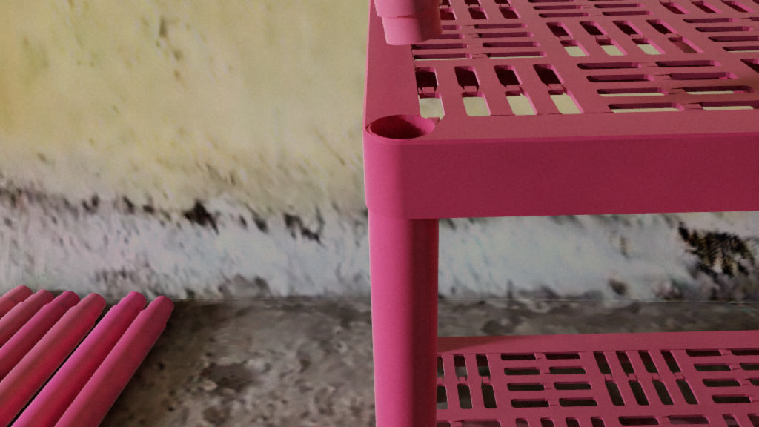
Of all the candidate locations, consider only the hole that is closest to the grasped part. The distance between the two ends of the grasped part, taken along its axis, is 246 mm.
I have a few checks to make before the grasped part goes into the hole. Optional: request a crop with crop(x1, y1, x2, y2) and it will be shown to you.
crop(330, 0, 540, 210)
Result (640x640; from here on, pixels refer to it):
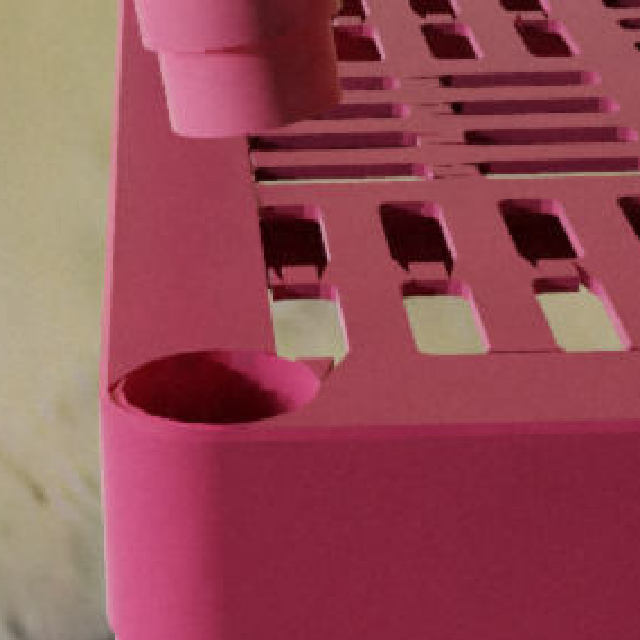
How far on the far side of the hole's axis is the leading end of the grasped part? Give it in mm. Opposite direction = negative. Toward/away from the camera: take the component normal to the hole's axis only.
5.0
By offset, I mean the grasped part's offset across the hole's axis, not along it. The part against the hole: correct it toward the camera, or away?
toward the camera
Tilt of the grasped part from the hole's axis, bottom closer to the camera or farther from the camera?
closer
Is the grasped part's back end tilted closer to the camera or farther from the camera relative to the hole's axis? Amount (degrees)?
farther, 2 deg
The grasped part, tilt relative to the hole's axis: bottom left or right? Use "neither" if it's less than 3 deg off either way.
right
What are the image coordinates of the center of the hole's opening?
(220, 387)
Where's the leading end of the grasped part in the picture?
(256, 111)
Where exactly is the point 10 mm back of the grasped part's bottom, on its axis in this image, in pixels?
(240, 15)
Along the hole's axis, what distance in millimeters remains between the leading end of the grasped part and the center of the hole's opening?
28.5 mm
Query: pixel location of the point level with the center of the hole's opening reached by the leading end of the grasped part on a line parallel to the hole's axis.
(258, 369)
